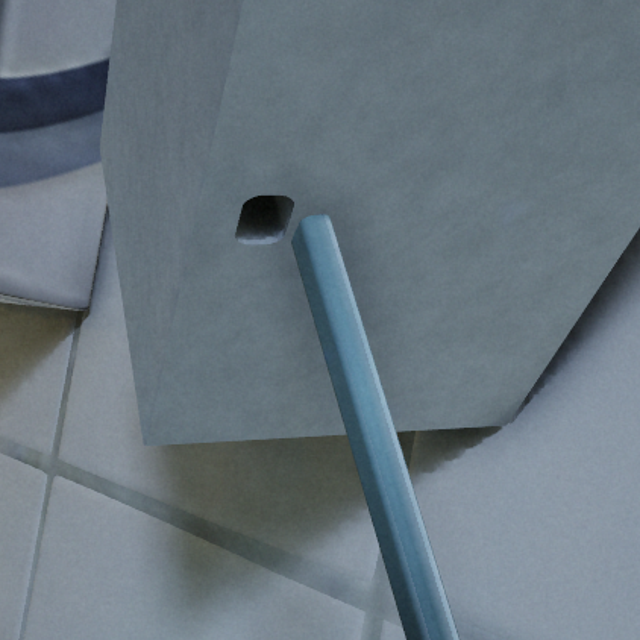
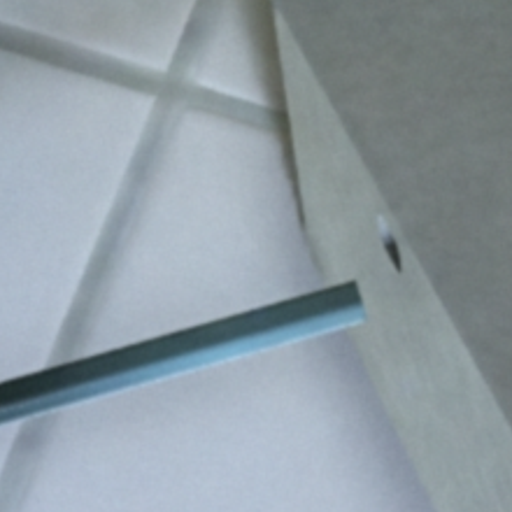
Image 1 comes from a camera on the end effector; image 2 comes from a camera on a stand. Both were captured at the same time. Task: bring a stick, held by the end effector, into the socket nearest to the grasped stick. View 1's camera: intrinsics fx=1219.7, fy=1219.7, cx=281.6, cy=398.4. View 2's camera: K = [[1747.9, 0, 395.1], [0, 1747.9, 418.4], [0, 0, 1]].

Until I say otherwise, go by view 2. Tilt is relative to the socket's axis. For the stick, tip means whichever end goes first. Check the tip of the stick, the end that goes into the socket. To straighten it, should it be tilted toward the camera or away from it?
Away from it
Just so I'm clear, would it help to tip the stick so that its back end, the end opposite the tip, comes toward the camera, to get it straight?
Yes
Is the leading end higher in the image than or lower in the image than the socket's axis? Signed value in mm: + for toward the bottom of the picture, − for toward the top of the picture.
4.5
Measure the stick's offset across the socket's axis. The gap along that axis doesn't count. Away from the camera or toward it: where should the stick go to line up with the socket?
Away from it
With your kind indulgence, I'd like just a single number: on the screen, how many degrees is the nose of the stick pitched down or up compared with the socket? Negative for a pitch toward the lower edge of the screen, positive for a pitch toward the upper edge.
-1.9°
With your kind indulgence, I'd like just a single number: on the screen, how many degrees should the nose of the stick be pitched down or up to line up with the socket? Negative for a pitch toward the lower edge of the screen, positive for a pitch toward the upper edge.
+1.9°
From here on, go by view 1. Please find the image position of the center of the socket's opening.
(264, 220)
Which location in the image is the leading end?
(310, 230)
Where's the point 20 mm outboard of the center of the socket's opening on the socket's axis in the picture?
(311, 425)
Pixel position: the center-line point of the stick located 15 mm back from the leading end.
(361, 401)
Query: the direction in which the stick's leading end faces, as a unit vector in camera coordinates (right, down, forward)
[-0.24, -0.89, 0.38]
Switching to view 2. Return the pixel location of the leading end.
(361, 300)
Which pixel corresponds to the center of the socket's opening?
(389, 243)
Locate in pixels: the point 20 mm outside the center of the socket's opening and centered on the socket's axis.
(200, 304)
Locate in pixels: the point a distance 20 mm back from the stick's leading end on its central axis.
(168, 356)
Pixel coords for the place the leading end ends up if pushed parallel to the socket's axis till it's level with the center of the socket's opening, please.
(406, 285)
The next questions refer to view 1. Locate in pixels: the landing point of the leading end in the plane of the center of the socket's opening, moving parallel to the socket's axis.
(298, 185)
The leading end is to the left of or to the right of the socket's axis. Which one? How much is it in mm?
right, 3.4 mm
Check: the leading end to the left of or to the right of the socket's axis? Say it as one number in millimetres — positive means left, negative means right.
-3.4
